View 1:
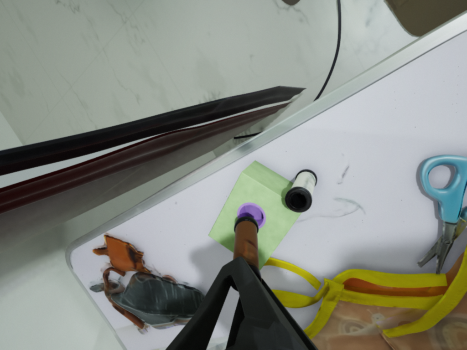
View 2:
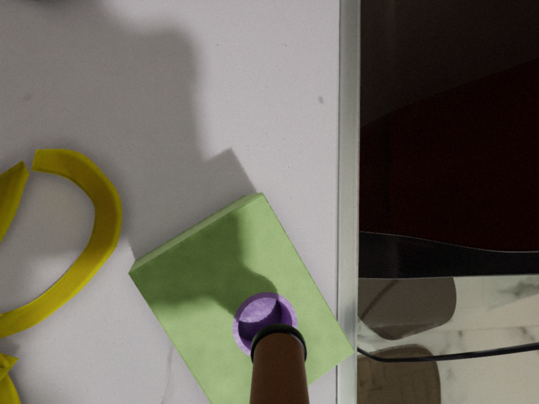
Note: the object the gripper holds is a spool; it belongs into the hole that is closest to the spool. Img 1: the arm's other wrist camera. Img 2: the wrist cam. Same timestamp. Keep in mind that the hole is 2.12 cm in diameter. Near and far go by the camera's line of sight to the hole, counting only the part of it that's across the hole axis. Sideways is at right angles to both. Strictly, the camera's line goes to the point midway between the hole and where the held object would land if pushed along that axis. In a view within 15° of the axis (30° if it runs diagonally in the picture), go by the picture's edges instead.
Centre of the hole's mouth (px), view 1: [251, 216]
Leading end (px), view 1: [246, 226]
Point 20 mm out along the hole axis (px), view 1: [243, 227]
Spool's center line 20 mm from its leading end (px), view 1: [246, 242]
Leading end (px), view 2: [278, 347]
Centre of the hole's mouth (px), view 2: [265, 325]
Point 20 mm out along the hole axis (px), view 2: [279, 341]
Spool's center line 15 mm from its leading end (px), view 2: [279, 374]
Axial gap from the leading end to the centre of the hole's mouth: 1.90 cm
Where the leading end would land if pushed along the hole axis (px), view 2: [265, 331]
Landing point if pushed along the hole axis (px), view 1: [253, 215]
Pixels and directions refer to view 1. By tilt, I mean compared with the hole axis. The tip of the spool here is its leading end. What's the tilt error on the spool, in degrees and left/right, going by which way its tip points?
18° left
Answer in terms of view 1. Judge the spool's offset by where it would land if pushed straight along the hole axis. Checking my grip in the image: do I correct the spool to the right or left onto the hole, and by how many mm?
Left, 1.1 mm
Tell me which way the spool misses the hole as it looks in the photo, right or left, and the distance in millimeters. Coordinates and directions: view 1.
Right, 1.1 millimeters
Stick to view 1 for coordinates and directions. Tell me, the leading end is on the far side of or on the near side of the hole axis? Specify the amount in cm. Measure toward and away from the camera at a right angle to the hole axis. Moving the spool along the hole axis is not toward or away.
0.19 cm to the near side
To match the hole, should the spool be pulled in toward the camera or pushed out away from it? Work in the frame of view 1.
Pushed out
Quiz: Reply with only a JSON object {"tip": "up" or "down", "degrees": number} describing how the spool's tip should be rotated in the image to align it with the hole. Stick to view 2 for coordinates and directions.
{"tip": "down", "degrees": 14}
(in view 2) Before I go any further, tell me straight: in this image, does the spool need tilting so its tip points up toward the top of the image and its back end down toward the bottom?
No
